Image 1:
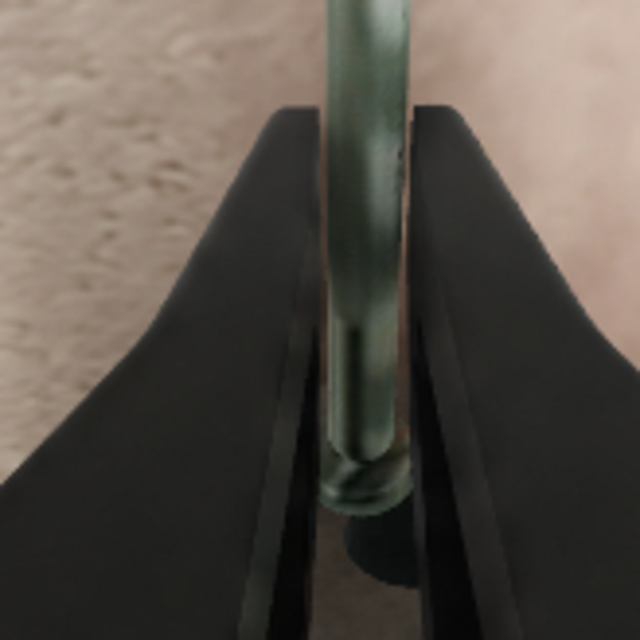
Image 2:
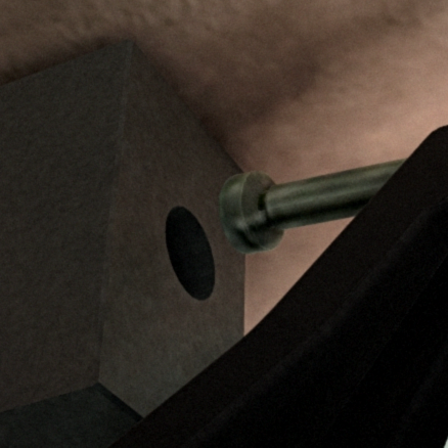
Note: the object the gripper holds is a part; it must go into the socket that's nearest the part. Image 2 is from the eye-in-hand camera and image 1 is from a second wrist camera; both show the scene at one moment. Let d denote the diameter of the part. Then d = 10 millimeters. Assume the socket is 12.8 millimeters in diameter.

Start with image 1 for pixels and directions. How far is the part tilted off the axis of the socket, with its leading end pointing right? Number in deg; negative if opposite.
2
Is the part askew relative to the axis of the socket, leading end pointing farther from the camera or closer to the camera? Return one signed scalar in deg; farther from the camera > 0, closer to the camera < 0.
12
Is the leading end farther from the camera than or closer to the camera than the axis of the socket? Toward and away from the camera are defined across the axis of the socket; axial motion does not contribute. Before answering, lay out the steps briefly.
Image 1: leading end at (360, 475), socket at (410, 538)
Image 2: leading end at (237, 215), socket at (190, 253)
Let g be the gap along the axis, d the offset away from image 1's camera, and s the offset to the right in image 1
s ≈ -5.2 mm
In image 1 it looks 5.2 mm out along the axis: 0.71 g + 0.71 d + 0.02 s = 5.2
In image 2 it looks -2.8 mm across the axis (down is positive): -0.59 d + 0.8 s = -2.8
Solving: g = 9.8 mm, d = -2.3 mm
So: closer
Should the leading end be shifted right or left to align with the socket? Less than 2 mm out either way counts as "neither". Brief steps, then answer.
Leading end at (360, 475), socket at (410, 538)
Gap along the axis ≈ 9.9 mm
Pushed straight in, it lands at (354, 551)
Its miss has a component of 54.2 px left
Scale that way ≈ 10.42 px/mm
Offset = 54.2 / 10.42 = 5.2 mm
So: right
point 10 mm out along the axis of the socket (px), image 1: (418, 462)
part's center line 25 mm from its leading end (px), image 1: (363, 293)
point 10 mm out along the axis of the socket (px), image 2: (258, 231)
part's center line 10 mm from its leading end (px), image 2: (305, 202)
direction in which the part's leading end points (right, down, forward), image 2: [-0.88, 0.18, 0.43]
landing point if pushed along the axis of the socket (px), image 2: (168, 237)
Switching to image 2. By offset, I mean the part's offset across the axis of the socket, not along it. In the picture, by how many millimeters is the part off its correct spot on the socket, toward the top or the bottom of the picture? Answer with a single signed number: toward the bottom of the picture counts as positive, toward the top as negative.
-2.8 mm
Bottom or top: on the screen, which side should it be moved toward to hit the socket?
bottom
